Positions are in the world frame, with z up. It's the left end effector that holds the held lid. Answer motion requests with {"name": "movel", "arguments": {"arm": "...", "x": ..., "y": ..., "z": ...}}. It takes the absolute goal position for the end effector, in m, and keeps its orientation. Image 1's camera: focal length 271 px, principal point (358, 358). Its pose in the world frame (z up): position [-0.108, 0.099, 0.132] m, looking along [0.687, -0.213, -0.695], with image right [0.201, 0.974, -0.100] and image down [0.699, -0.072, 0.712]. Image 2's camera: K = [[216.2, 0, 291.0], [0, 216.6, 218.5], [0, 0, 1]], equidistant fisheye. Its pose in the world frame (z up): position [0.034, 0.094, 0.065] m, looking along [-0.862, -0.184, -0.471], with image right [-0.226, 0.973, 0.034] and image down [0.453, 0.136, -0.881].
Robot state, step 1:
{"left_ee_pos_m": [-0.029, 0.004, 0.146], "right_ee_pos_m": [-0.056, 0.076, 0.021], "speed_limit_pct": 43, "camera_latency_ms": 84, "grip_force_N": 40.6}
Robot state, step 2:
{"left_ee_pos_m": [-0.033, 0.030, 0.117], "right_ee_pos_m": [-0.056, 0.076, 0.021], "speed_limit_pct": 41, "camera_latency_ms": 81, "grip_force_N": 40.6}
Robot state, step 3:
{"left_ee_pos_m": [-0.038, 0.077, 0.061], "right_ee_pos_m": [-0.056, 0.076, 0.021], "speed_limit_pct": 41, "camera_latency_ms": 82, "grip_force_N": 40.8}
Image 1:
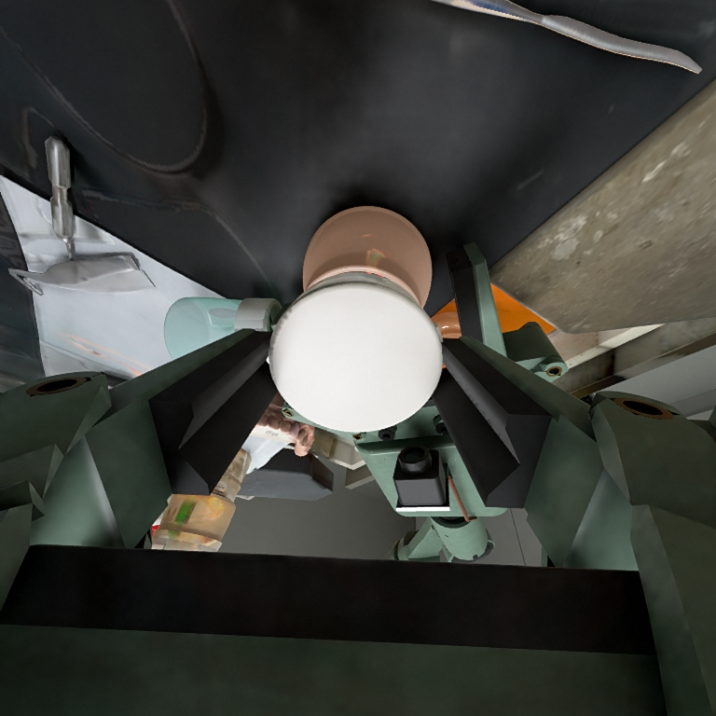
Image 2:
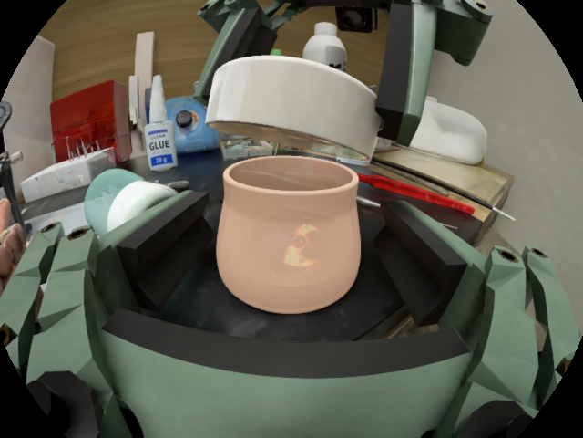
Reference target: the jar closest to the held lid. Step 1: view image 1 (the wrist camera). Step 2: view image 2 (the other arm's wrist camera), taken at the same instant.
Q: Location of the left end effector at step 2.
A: [-0.033, 0.030, 0.117]
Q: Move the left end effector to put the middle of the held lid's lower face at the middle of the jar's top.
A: {"name": "movel", "arguments": {"arm": "left", "x": -0.041, "y": 0.078, "z": 0.050}}
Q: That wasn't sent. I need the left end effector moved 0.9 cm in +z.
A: {"name": "movel", "arguments": {"arm": "left", "x": -0.038, "y": 0.077, "z": 0.070}}
